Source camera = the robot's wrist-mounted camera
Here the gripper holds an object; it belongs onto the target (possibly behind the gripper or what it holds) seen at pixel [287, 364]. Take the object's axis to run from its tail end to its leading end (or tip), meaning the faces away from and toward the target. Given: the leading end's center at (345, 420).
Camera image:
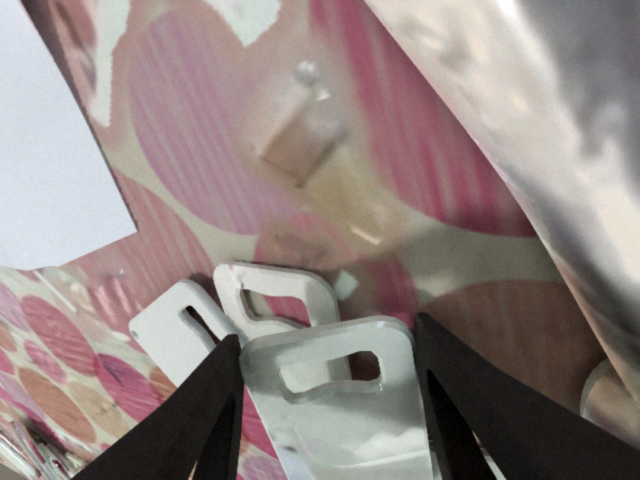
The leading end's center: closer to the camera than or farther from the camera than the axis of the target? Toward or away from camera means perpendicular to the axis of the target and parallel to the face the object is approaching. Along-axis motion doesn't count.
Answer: closer
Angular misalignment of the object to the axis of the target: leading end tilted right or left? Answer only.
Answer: left
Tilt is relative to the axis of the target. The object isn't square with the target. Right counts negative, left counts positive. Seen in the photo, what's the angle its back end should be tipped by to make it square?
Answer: 24.9°
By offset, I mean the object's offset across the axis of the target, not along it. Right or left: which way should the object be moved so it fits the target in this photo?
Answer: left
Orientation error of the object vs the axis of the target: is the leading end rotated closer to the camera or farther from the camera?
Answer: farther
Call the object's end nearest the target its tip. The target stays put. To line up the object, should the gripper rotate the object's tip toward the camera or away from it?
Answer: Rotate the tip 12.5° toward the camera.
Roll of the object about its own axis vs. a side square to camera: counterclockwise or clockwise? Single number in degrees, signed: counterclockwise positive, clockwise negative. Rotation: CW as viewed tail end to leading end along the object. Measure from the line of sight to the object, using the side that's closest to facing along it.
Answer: 7.3
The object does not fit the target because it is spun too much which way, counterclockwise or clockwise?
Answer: counterclockwise
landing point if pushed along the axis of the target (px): (361, 388)
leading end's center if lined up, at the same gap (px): (268, 392)
